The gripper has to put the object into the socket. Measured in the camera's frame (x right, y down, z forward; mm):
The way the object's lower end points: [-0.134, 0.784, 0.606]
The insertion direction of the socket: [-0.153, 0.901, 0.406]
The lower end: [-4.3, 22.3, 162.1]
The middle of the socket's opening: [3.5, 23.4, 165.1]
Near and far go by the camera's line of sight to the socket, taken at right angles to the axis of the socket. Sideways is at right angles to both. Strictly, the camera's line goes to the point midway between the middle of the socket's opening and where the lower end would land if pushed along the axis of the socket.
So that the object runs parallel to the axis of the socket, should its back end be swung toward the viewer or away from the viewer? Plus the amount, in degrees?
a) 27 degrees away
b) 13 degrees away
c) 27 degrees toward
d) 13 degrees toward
b

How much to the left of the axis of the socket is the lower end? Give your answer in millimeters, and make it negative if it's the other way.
+7.8

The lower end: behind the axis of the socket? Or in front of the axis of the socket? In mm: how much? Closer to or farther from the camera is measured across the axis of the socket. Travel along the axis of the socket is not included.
in front, 3.0 mm
